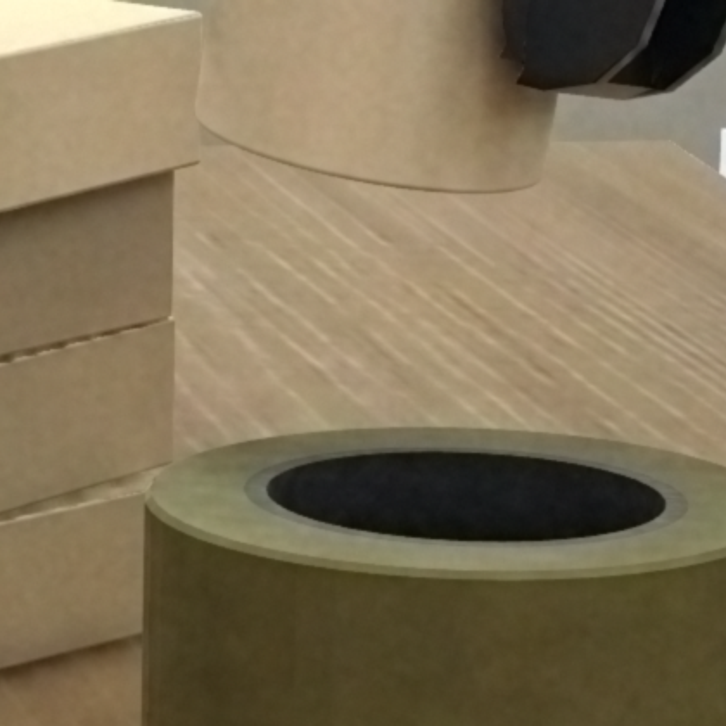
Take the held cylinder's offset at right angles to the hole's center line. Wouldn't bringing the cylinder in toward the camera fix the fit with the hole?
Yes
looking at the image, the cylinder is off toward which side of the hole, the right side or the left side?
the left side
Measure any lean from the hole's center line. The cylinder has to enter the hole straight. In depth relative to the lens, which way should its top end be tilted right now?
Away from the lens
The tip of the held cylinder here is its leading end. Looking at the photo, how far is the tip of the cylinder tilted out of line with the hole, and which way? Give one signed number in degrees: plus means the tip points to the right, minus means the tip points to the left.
-8°
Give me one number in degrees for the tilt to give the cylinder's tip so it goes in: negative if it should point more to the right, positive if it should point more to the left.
-8°
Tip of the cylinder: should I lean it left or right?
Right.
